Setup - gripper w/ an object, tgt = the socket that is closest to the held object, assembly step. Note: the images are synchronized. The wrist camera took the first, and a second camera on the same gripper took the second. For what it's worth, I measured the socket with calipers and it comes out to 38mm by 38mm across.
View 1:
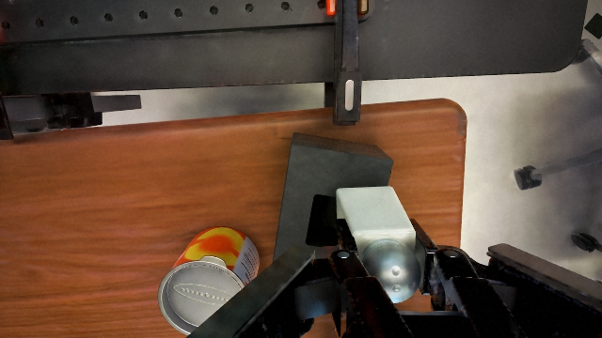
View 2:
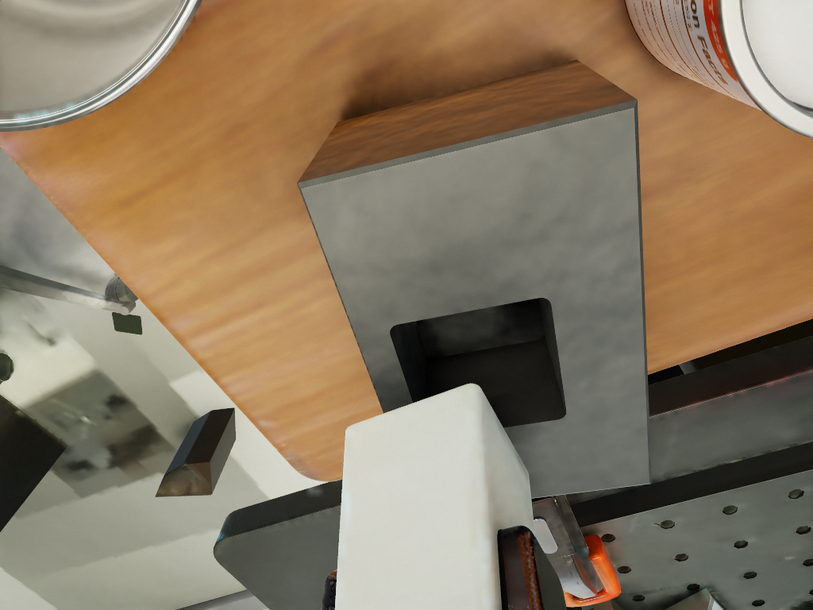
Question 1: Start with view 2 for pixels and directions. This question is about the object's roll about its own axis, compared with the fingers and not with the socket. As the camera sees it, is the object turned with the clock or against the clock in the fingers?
against

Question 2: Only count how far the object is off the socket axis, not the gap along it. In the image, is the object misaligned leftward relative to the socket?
Yes

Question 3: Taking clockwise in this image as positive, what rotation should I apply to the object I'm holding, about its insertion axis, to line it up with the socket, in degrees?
+12°

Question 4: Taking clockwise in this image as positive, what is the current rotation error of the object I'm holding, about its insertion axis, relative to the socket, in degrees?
-12°

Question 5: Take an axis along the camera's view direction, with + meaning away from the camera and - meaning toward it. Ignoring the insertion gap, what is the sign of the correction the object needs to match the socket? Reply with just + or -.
-
